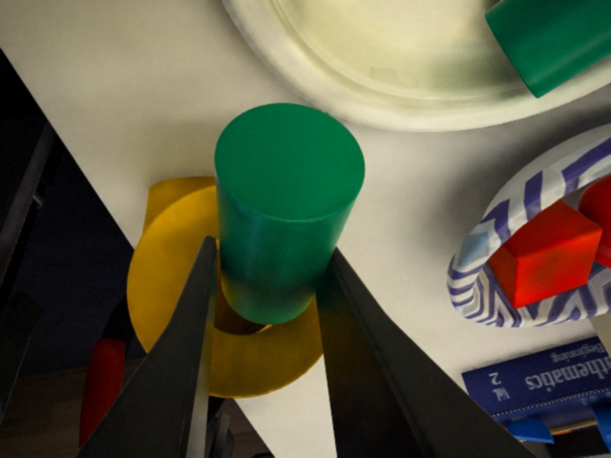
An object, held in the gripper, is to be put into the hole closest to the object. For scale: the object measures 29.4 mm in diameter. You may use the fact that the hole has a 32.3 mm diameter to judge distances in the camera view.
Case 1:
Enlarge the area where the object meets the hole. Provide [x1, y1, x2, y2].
[90, 100, 370, 380]
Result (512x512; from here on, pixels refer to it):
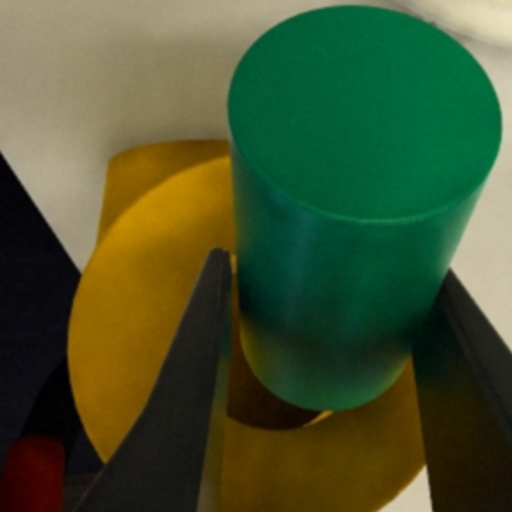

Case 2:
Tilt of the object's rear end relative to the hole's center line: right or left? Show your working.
Leading end at [327, 328]
50 mm back along its center line: [358, 157]
If it were straight, that would be at [416, 249]
The difference has a component of 53.9 px left
At about 8.46 px/mm, that's 53.9 / 8.46 = 6.4 mm
Its rear end leans asin(6.4 / 50) = 7° that way, so its leading end points right
Answer: left

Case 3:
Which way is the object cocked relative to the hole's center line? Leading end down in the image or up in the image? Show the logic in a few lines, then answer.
Leading end at [327, 328]
50 mm back along its center line: [358, 157]
If it were straight, that would be at [416, 249]
The difference has a component of 92.4 px up in the image
At about 8.28 px/mm, that's 92.4 / 8.28 = 11.2 mm
Its rear end leans asin(11.2 / 50) = 13° that way, so its leading end points down in the image
Answer: down
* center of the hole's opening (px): [279, 334]
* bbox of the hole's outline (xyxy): [184, 245, 369, 430]
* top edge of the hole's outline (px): [283, 245]
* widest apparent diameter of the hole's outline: 186 px
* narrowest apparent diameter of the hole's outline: 184 px
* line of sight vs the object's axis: 24 degrees
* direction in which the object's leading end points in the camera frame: [-0.14, 0.50, 0.86]

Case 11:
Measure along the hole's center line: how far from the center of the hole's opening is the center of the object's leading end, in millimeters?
Hard to tell when looking along the axis: roughly 1 to 16 mm. A look from the side would settle it.
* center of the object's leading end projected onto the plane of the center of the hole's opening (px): [322, 332]
